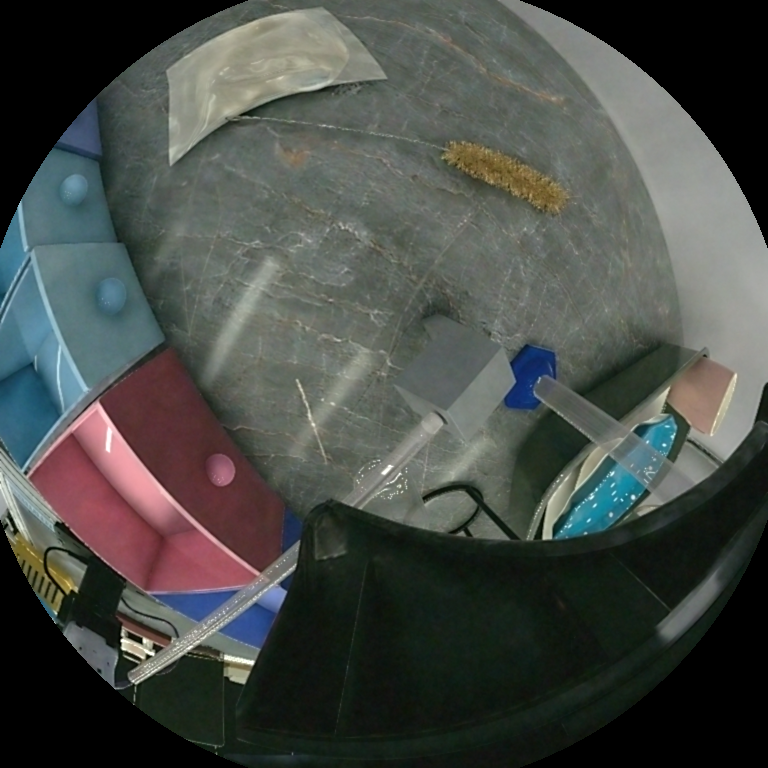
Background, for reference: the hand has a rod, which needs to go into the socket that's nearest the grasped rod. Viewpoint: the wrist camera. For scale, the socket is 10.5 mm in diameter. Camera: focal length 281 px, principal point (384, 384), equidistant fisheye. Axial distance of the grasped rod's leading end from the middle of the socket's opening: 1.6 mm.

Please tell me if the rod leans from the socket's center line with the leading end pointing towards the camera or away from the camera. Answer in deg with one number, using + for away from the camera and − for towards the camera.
12
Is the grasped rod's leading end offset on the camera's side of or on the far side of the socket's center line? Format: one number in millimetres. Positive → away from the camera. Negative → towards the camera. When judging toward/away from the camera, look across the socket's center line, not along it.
0.4
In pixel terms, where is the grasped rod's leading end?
(436, 419)
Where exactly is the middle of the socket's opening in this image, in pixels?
(438, 416)
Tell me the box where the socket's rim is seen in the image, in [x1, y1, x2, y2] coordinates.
[428, 406, 448, 424]
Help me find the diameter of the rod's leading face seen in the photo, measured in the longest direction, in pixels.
18
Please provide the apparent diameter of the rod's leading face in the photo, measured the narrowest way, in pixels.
7
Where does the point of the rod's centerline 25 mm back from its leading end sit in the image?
(393, 463)
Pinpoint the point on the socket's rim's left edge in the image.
(428, 407)
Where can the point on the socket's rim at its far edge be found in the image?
(436, 418)
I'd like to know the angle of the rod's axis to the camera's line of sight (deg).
65
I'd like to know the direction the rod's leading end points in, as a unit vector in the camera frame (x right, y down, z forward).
[0.69, -0.62, 0.37]
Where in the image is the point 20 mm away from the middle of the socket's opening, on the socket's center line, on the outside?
(404, 452)
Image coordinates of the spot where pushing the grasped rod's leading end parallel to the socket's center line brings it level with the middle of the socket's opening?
(438, 416)
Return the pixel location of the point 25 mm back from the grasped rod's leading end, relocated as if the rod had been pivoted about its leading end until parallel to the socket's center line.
(393, 464)
